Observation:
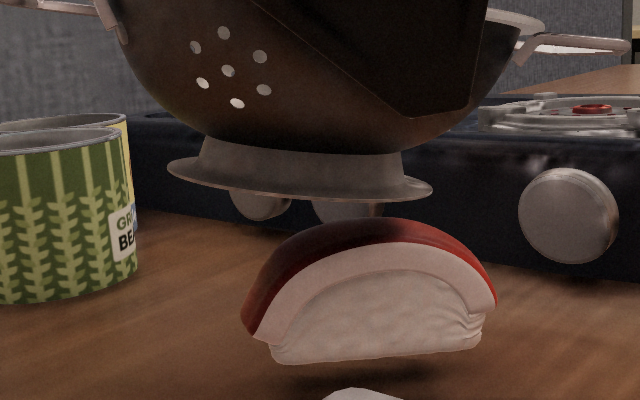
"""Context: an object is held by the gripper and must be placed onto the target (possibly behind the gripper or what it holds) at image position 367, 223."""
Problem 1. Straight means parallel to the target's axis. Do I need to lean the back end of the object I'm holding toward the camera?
Yes.
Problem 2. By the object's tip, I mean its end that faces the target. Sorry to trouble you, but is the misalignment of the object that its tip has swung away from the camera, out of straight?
No
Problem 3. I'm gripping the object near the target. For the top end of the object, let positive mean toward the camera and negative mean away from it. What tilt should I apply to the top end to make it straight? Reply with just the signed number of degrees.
3
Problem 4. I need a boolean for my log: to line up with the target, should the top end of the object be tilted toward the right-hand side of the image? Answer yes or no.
no
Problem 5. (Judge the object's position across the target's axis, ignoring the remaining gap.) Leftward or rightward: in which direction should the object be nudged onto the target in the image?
Rightward
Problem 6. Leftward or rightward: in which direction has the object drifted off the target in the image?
Leftward
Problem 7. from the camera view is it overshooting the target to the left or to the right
to the left
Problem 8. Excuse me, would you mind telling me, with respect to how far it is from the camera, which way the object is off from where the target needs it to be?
Too near the camera
